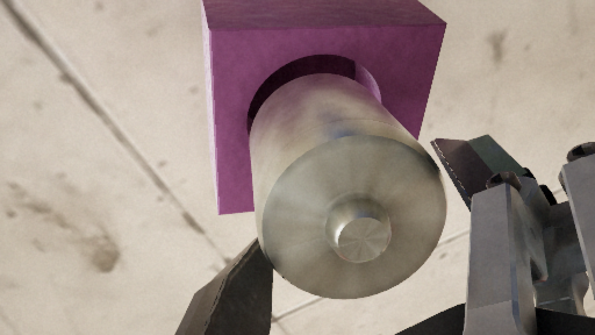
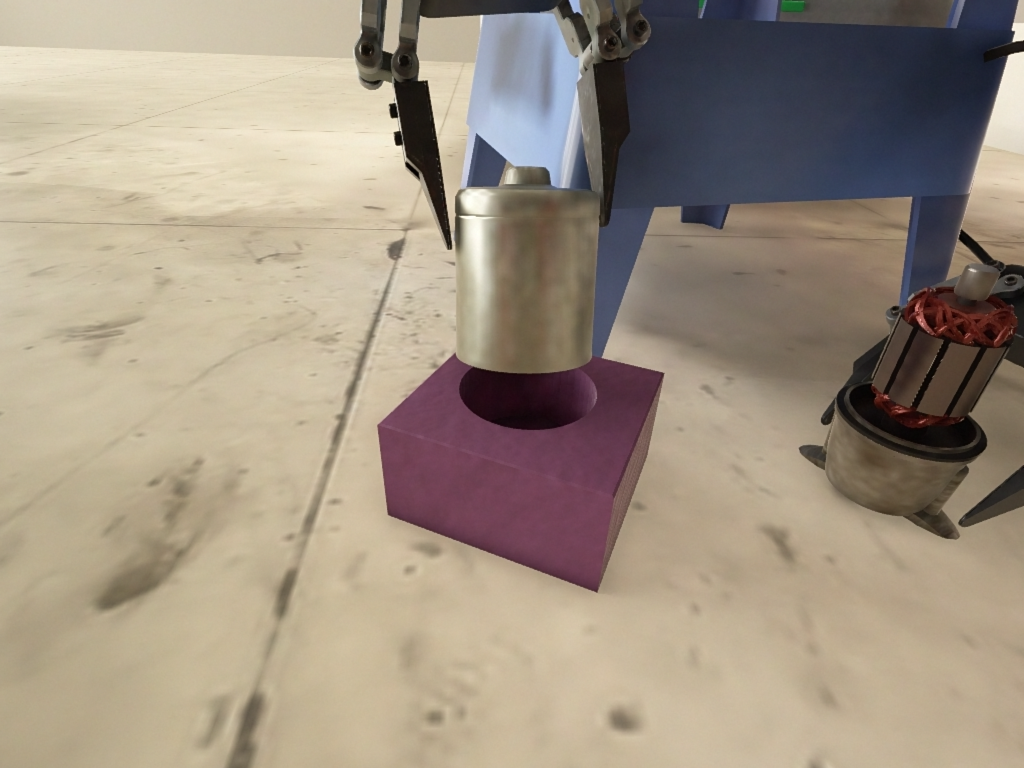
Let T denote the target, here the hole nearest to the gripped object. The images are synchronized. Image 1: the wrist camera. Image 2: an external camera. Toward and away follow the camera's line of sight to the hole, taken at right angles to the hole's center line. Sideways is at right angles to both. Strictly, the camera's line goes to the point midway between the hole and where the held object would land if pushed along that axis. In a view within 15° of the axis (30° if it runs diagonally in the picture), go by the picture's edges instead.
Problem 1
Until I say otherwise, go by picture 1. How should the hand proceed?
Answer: Tilt the gripped object's back end 15° away from the viewer, pivoting on its leading end. Shift the gripped object 0.0027 m to the right. Then guide it straight in.
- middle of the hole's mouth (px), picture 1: (315, 119)
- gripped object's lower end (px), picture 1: (319, 142)
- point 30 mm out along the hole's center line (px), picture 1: (334, 157)
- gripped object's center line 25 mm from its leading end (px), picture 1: (330, 166)
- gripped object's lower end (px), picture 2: (523, 354)
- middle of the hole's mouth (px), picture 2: (528, 388)
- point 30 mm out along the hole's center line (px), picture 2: (531, 329)
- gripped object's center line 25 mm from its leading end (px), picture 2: (525, 296)
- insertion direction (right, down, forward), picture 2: [-0.03, 0.84, 0.54]
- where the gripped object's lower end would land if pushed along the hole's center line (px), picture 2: (521, 387)
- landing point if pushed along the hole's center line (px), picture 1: (309, 121)

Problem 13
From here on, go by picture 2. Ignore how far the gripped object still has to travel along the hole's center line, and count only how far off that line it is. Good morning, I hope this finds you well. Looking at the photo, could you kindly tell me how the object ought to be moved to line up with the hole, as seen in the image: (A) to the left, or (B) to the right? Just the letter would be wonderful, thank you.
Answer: B

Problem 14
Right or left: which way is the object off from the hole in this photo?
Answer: It's off to the left.

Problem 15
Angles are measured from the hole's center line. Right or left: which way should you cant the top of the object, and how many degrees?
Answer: Right, 2 degrees
